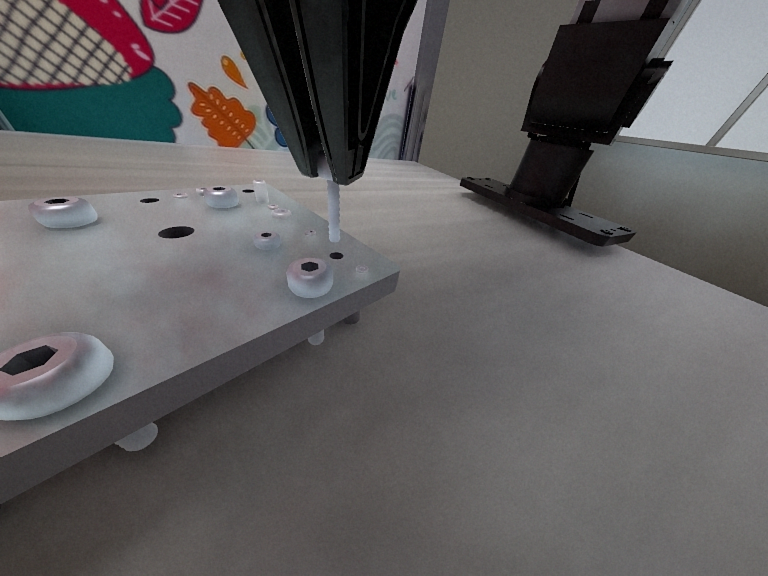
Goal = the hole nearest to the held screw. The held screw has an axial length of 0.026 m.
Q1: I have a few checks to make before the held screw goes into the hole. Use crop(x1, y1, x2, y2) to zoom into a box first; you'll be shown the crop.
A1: crop(270, 150, 400, 280)
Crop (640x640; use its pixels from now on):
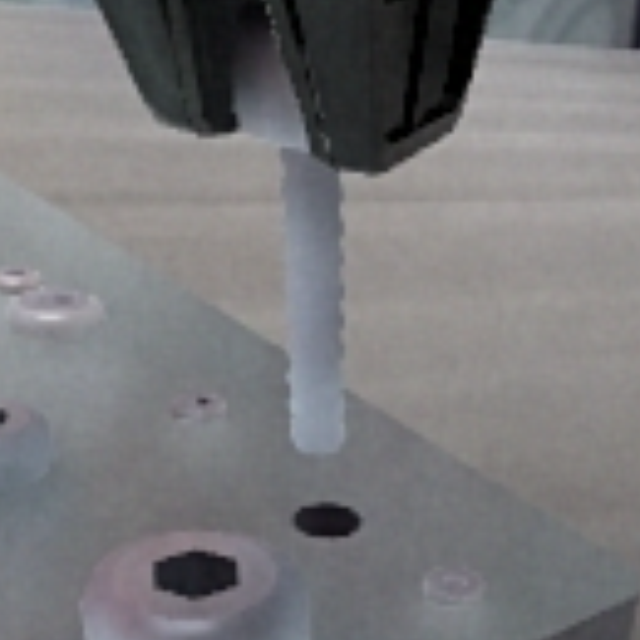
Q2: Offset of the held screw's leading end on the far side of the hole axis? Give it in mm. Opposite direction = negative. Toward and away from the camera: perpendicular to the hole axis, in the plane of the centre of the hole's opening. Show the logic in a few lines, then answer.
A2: Bottom at (318, 444), hole at (327, 520)
Gap along the axis ≈ 7.1 mm
Pushed straight in, it lands at (319, 534)
Its miss has a component of 14.5 px towards the camera
Scale that way ≈ 7.18 px/mm
Offset = 14.5 / 7.18 = 2.0 mm
So: -2.0
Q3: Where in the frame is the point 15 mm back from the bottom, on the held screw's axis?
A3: (312, 211)
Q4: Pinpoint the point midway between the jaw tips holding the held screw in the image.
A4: (319, 93)
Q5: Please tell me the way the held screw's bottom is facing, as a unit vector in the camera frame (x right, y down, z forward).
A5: [-0.11, 0.79, 0.60]
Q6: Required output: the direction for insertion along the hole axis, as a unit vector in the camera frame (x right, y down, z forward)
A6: [-0.13, 0.78, 0.61]
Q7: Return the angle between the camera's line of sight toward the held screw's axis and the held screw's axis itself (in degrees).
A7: 64 degrees
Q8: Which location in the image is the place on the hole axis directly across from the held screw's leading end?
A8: (327, 431)
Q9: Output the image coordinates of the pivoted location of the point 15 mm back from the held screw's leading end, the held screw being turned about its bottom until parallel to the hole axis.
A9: (316, 213)
